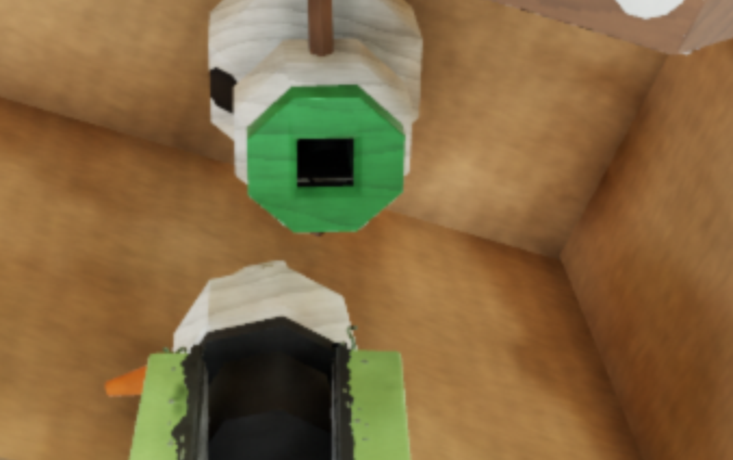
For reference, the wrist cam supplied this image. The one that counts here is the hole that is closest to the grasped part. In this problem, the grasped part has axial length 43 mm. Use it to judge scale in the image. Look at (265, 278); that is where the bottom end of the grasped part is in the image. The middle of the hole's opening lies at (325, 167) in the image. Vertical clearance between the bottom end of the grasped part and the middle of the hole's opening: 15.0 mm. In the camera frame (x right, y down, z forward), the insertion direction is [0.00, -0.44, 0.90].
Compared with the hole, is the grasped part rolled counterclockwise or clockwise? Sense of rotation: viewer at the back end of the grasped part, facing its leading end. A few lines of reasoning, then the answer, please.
Across its leading end, its midline runs from (244, 283) to (287, 273)
Matched to the hole, that would run from (243, 278) to (287, 277)
So it's rolled about 13° counterclockwise
Answer: counterclockwise
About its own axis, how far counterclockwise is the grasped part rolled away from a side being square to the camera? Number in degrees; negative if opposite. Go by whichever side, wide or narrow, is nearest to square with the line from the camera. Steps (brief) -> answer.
Across its leading end, its midline runs from (244, 283) to (287, 273)
Square to the camera, that would run from (243, 278) to (287, 277)
So it's rolled about 13° counterclockwise
Answer: 13
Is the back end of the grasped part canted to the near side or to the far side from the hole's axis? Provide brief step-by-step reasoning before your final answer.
If it were straight, the grasped part would be seen about 36° from end-on
It's seen about 32° from end-on
Its back end leans 36 - 32 = 4° to the near side, so its leading end points to the far side
Answer: near side
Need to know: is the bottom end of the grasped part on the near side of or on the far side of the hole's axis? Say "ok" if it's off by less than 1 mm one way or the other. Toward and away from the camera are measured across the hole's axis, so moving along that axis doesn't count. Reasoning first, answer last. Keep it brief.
Leading end at (265, 278), hole at (325, 167)
Gap along the axis ≈ 15.0 mm
Pushed straight in, it lands at (263, 223)
Its miss has a component of 51.6 px to the far side
Scale that way ≈ 5.3 px/mm
Offset = 51.6 / 5.3 = 9.7 mm
Answer: far side
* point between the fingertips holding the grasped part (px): (268, 421)
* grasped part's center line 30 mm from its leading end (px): (268, 402)
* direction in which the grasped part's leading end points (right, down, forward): [0.01, -0.38, 0.93]
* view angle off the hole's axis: 31°
